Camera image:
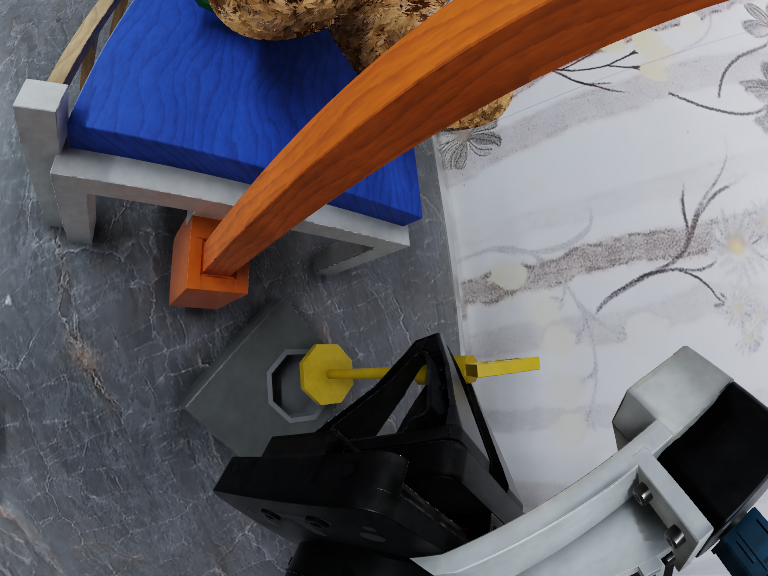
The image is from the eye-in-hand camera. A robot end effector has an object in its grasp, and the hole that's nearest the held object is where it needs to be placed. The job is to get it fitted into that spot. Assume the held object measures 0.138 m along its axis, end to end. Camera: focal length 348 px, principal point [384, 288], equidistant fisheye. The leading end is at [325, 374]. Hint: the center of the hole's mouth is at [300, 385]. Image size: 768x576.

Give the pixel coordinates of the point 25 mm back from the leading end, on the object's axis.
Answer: [349, 373]

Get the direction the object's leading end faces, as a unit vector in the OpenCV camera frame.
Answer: [-0.70, 0.19, 0.69]

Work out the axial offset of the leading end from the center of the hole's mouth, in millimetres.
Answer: 5

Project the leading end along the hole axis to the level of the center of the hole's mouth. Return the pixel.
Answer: [321, 374]

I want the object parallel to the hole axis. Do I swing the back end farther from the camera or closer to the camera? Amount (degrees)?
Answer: 1° closer

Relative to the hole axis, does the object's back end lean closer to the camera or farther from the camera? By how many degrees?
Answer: 1° farther

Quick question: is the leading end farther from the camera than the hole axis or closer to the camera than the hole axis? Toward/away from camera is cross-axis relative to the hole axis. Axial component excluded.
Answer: Farther

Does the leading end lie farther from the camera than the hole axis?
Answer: Yes

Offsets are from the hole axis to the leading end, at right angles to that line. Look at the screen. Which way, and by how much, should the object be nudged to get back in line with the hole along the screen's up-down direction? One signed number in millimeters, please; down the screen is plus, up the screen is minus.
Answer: +8 mm

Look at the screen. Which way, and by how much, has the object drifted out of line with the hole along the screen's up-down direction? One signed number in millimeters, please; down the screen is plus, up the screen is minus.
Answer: -8 mm
